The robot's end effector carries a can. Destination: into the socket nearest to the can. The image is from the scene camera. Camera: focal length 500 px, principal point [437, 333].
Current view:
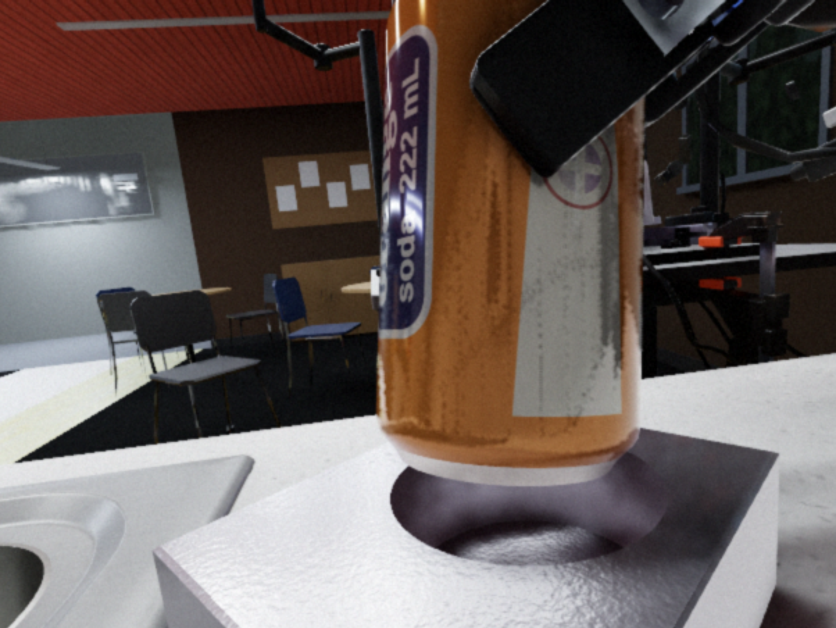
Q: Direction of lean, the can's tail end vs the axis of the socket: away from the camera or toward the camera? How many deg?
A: away, 12°
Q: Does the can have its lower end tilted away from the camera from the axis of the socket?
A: no
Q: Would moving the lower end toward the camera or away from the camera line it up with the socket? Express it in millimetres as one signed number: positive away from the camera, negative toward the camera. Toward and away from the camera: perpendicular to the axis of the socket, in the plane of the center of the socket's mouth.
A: 2.2
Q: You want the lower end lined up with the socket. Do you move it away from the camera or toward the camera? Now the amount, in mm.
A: away, 2.2 mm
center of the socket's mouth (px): [522, 481]
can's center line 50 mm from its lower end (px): [506, 237]
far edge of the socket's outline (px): [516, 431]
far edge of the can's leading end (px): [501, 439]
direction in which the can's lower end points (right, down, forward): [-0.02, 1.00, -0.02]
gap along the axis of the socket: 6.8 mm
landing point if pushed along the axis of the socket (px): [505, 486]
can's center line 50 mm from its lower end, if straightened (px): [486, 233]
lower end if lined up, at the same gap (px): [520, 454]
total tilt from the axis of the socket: 13°
